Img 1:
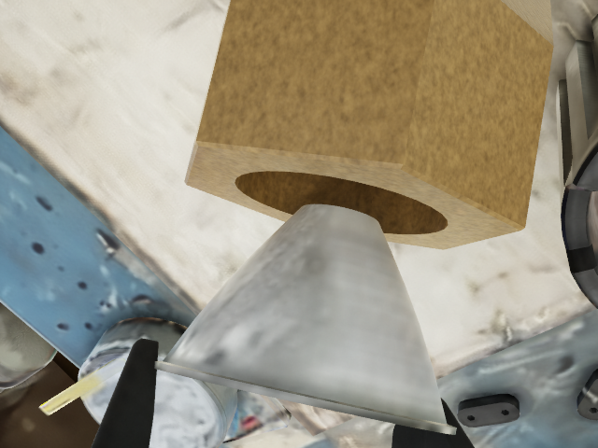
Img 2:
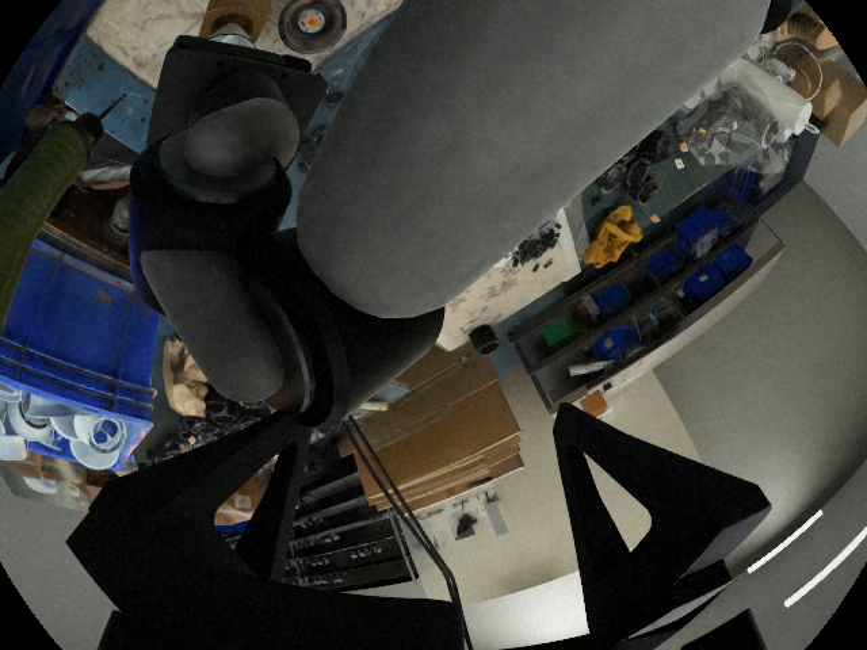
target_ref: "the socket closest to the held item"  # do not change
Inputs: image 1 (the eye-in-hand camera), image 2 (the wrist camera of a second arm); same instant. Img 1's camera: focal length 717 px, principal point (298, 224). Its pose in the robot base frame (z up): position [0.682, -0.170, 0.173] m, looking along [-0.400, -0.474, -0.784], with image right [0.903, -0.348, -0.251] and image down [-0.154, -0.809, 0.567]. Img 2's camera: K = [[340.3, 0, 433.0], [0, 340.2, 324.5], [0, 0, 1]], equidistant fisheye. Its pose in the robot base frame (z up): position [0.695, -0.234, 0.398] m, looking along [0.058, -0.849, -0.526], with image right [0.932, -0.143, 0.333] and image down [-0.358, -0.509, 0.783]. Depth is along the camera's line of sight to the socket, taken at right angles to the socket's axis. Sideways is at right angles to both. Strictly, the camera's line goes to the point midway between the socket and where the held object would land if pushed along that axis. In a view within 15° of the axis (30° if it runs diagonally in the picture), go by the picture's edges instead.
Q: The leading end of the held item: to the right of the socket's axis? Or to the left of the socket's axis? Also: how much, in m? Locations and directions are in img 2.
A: 0.000 m
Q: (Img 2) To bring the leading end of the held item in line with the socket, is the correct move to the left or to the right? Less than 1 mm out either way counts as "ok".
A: ok
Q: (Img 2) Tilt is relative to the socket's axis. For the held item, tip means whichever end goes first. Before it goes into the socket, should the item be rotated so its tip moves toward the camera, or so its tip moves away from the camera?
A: It should be rotated so its tip moves toward the camera.
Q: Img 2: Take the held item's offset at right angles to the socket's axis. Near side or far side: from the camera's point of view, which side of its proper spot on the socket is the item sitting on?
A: Near side
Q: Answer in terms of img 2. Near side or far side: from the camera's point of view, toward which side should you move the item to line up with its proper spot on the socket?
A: Far side
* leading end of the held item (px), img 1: (339, 216)
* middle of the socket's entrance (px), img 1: (339, 206)
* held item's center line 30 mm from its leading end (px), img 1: (302, 393)
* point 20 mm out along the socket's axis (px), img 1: (316, 319)
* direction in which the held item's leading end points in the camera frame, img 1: [0.21, -0.95, 0.21]
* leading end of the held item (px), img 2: (232, 28)
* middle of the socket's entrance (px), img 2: (231, 28)
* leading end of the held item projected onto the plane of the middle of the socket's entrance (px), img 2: (232, 26)
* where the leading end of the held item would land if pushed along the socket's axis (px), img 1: (342, 204)
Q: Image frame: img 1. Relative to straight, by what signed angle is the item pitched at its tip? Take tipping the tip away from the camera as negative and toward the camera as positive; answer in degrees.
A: -2°
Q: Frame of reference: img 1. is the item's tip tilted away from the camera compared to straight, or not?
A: yes
